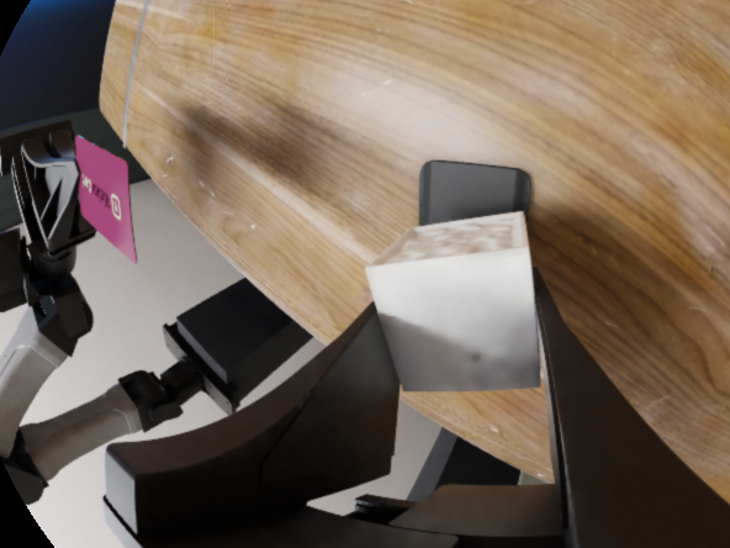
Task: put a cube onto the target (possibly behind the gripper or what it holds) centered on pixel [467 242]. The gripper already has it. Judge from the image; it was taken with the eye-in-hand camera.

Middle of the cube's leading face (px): [475, 273]
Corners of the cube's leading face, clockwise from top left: [410, 227], [523, 210], [535, 316], [433, 325]
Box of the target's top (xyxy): [423, 159, 520, 318]
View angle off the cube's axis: 23 deg
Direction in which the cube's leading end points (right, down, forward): [0.23, -0.33, 0.91]
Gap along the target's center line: 34.2 mm
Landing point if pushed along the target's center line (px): [489, 249]

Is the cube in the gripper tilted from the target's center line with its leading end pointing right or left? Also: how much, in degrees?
7 deg left

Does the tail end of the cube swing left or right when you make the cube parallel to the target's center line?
Left

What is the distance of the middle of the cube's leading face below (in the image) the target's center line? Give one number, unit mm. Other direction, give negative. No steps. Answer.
2.1

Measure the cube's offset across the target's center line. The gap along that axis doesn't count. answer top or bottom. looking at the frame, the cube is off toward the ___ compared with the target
bottom

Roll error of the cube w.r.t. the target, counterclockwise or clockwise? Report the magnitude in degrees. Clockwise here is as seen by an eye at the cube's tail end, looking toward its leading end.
15 deg counterclockwise

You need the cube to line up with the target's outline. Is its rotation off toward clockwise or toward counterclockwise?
It's off toward counterclockwise.

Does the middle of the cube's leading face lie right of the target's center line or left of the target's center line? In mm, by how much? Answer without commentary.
13.4 mm right

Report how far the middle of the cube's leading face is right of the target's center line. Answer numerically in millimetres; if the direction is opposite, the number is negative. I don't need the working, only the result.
13.4

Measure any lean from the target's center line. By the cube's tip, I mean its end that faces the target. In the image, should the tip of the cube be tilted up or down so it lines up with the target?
up

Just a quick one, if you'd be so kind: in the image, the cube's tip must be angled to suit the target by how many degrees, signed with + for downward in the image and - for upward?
-2°
